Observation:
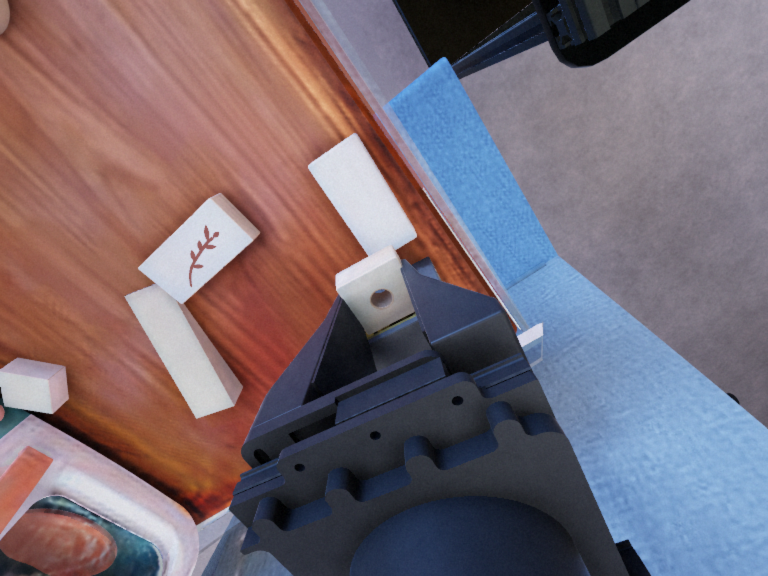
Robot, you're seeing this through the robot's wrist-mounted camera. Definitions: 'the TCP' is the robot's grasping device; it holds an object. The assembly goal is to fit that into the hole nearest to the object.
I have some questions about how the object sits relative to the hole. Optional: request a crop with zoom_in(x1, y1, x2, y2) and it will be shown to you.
zoom_in(330, 220, 510, 400)
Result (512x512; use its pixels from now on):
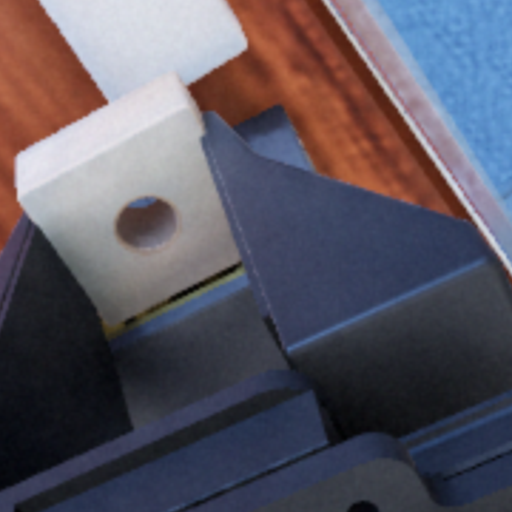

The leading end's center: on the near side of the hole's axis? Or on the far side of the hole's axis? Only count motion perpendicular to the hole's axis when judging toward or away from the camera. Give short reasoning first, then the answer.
Leading end at (182, 265), hole at (148, 287)
Gap along the axis ≈ 1.5 mm
Pushed straight in, it lands at (186, 272)
Its miss has a component of 7.6 px to the near side
Scale that way ≈ 2.67 px/mm
Offset = 7.6 / 2.67 = 2.8 mm
=> near side

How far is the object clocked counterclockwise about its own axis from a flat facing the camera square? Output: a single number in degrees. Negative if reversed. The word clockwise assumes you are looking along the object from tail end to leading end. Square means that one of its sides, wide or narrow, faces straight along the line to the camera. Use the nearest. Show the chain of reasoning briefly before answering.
Across its leading end, its midline runs from (105, 305) to (261, 224)
Square to the camera, that would run from (107, 313) to (257, 218)
So it's rolled about 9° clockwise
=> -9

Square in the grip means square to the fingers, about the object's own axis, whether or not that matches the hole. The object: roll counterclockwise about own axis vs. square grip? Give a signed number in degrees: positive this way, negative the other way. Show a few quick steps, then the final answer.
Across its leading end, its midline runs from (105, 305) to (261, 224)
Square in the fingers, that would run from (105, 303) to (262, 226)
So it's rolled about 3° counterclockwise
=> 3

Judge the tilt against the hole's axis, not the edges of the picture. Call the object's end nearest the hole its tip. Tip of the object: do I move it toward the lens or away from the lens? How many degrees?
Toward the lens, 5°

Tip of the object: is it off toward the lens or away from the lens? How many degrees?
Away from the lens, 5°

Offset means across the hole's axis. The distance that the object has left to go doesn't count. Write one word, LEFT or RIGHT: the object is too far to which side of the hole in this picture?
RIGHT

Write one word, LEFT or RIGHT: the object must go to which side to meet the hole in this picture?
LEFT

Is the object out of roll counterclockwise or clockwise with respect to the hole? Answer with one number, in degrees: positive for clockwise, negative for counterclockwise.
-3
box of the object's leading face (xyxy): [101, 203, 271, 331]
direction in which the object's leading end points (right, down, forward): [0.47, 0.75, 0.47]
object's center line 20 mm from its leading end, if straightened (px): (125, 173)
